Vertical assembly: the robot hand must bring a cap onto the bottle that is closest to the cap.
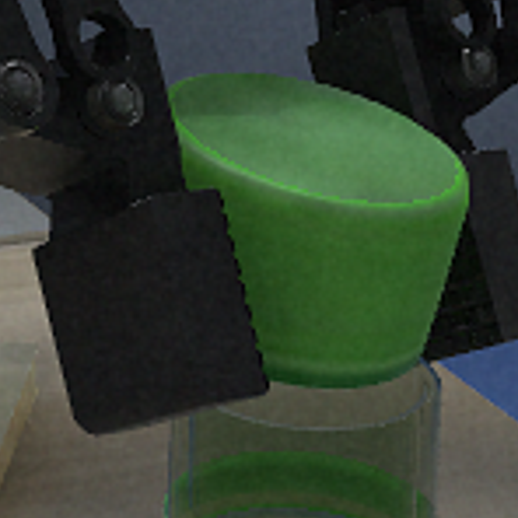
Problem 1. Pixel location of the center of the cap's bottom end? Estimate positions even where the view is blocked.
[265, 303]
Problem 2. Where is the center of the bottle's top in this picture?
[306, 376]
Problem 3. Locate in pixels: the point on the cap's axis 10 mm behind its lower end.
[294, 210]
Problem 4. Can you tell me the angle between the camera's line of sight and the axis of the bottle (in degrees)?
65.6 deg
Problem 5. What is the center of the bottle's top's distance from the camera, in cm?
18.8 cm
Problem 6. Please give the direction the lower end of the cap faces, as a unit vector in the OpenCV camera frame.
[-0.18, 0.86, 0.48]
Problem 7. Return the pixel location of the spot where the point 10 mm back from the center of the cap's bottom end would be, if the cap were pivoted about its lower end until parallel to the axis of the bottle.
[271, 204]
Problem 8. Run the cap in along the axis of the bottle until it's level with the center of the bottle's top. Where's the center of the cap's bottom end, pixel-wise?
[262, 357]
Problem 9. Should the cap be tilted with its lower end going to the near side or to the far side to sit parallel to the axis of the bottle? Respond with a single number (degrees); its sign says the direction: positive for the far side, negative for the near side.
-4.4
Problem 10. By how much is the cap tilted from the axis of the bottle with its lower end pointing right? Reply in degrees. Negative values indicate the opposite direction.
-12.3
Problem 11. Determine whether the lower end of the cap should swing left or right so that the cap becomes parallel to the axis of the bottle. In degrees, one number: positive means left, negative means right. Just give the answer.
-12.3
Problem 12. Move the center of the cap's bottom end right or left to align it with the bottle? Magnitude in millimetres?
right, 4.2 mm
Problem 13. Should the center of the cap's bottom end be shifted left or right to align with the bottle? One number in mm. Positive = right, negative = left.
+4.2
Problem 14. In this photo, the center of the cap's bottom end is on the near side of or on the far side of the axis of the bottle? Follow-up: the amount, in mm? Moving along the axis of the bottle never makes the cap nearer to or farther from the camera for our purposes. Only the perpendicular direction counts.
far side, 3.5 mm
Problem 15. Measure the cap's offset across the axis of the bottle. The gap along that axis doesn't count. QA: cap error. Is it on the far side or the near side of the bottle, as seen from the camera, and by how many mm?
Far side, 3.5 mm
